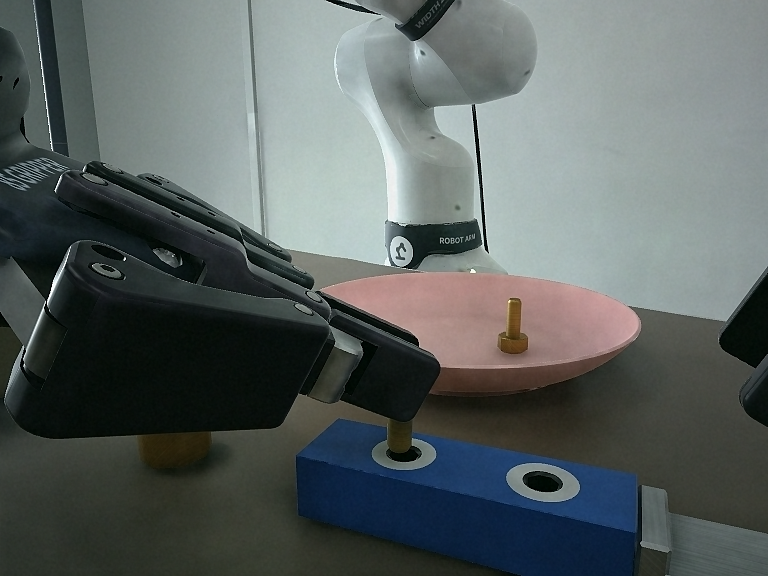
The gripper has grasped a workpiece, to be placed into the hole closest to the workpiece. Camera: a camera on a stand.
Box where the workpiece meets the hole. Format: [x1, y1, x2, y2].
[340, 390, 440, 490]
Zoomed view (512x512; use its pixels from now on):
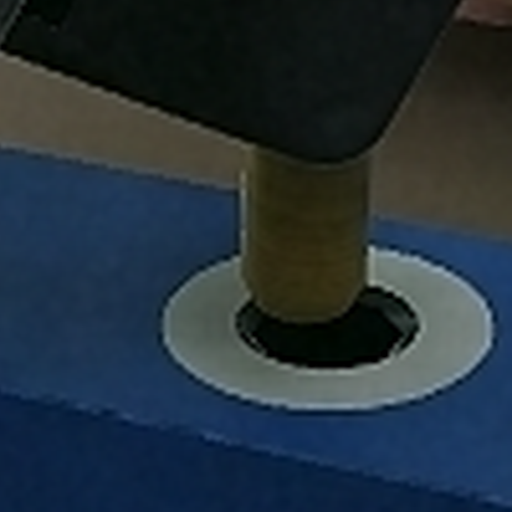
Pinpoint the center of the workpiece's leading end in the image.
x=302, y=299
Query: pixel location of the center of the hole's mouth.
x=327, y=322
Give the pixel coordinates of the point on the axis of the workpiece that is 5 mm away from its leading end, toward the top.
x=305, y=229
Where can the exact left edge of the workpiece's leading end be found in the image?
x=242, y=296
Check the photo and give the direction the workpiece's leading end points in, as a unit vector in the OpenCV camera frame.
[-0.03, 0.96, 0.29]
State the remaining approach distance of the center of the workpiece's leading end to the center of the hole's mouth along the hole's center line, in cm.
0.20 cm
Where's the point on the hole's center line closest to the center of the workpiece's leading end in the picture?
x=327, y=293
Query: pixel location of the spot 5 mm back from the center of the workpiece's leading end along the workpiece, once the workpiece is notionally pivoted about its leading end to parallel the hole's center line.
x=301, y=226
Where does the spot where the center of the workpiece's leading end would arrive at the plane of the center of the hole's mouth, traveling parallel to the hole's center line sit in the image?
x=302, y=328
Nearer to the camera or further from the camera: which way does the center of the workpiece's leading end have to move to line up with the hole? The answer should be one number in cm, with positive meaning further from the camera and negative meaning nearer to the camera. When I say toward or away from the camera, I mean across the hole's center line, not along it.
+0.08
